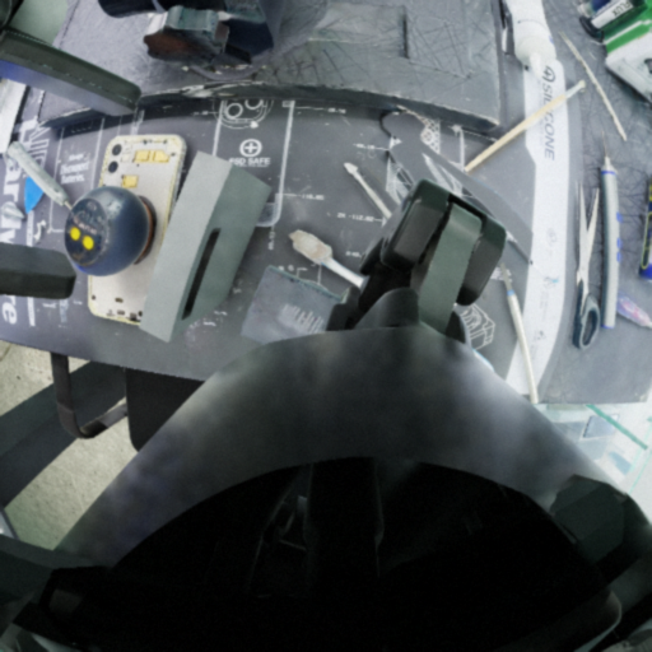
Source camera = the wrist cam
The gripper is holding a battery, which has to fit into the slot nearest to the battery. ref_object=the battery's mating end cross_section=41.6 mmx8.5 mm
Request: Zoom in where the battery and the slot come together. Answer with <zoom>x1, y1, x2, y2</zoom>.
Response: <zoom>170, 200, 370, 400</zoom>
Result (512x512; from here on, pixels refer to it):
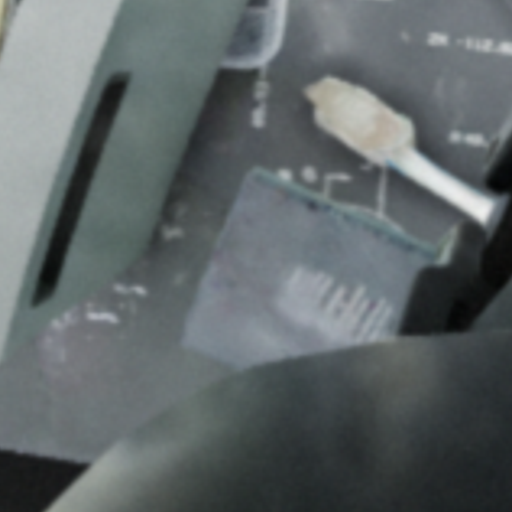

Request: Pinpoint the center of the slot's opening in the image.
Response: (77, 192)

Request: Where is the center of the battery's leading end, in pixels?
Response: (211, 255)

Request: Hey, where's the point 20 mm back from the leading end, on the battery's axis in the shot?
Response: (296, 294)

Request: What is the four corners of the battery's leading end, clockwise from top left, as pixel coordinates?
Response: (243, 169), (251, 163), (183, 332), (173, 345)

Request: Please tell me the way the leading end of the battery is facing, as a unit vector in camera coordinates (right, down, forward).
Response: [-0.91, -0.41, -0.12]

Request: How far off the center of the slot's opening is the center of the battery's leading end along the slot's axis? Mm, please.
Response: 26.9 mm

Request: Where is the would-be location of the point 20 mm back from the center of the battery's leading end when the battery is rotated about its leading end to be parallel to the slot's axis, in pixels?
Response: (296, 294)

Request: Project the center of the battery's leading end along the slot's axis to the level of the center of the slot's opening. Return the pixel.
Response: (100, 205)

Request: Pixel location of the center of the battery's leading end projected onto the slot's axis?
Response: (200, 248)

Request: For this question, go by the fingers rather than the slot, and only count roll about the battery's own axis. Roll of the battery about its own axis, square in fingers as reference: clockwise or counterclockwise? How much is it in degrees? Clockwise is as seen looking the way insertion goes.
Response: 5 deg counterclockwise

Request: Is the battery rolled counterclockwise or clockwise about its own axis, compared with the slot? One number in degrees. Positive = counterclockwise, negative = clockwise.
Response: 2

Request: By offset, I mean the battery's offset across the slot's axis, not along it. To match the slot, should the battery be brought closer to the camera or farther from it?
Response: Closer

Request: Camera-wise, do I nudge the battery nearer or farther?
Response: nearer

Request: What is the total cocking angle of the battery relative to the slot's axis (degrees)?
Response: 1
